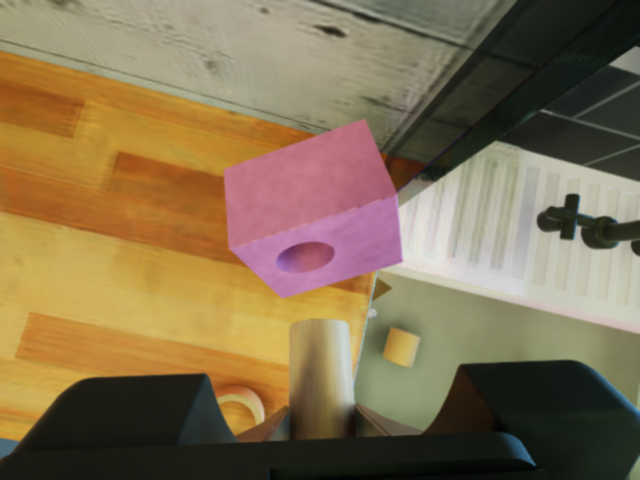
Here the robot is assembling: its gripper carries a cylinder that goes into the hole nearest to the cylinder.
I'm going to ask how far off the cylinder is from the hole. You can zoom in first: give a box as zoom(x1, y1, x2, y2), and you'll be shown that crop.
zoom(150, 170, 460, 480)
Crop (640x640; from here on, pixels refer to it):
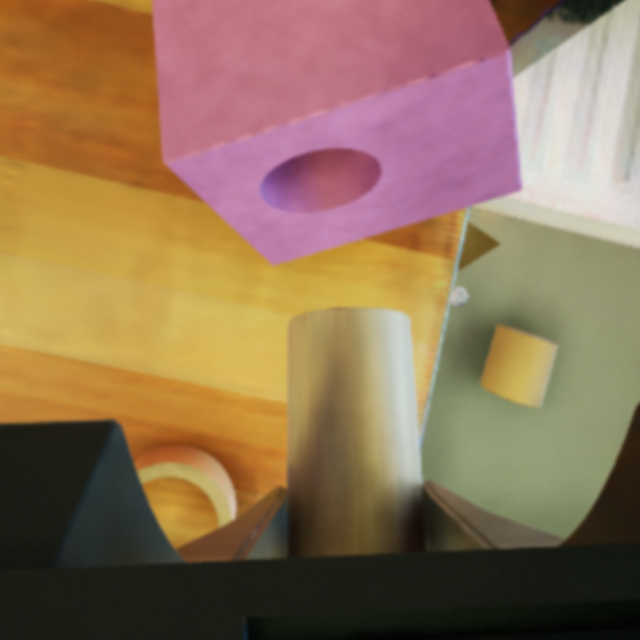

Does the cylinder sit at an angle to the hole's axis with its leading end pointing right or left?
right

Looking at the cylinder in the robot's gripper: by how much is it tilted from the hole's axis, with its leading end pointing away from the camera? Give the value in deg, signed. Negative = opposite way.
-6.0

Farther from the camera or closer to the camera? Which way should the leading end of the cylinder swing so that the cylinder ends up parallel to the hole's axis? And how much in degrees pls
farther, 6.0°

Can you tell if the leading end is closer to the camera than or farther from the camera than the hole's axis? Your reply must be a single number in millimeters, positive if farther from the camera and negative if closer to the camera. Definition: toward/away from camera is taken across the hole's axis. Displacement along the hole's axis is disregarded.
11.9

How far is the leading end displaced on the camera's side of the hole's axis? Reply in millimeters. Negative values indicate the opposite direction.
-11.9
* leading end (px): (348, 319)
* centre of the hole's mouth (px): (321, 182)
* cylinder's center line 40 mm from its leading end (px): (355, 511)
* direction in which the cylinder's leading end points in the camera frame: [-0.04, -0.90, 0.44]
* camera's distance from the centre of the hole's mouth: 16.8 cm
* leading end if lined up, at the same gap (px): (346, 302)
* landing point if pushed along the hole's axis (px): (324, 204)
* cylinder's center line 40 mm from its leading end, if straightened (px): (387, 506)
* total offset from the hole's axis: 11.9 mm
